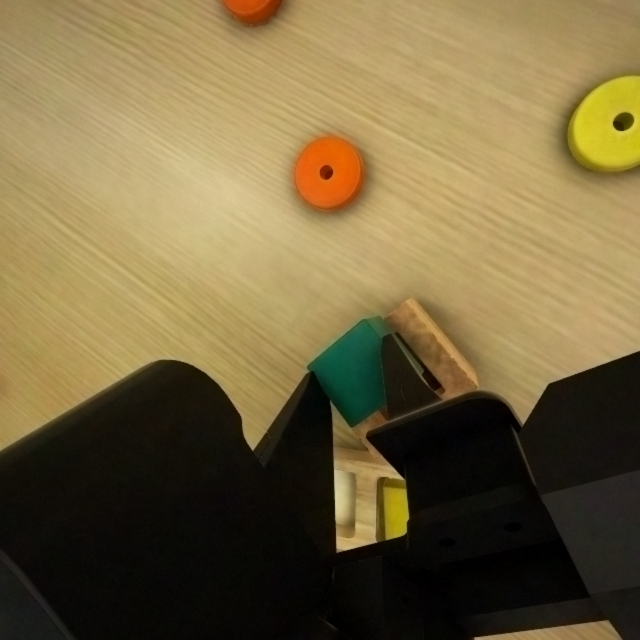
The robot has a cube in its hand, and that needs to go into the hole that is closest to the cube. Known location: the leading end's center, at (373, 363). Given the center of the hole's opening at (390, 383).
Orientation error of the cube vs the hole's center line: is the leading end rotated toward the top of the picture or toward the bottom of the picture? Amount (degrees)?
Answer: Down, 1°

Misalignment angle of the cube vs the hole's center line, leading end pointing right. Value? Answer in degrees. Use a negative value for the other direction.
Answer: 5

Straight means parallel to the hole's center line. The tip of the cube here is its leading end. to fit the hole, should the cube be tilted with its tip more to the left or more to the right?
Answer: left

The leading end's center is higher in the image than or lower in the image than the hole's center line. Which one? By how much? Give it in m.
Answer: Higher, 0.009 m

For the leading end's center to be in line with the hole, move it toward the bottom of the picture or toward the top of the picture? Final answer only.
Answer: Down

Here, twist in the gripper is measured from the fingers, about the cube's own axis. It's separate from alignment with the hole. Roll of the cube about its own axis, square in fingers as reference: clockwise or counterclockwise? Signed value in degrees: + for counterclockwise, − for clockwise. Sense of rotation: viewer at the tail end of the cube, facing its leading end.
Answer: 12

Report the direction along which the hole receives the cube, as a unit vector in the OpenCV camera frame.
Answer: [0.31, -0.10, 0.95]

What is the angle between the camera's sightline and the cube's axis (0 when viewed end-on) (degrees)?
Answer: 19°

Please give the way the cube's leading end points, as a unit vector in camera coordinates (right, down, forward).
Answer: [0.39, -0.08, 0.92]

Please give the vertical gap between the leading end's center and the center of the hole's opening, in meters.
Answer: 0.003 m

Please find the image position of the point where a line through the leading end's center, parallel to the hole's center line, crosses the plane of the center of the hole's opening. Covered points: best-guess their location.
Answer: (374, 362)

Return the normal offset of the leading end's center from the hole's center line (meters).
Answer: 0.012 m
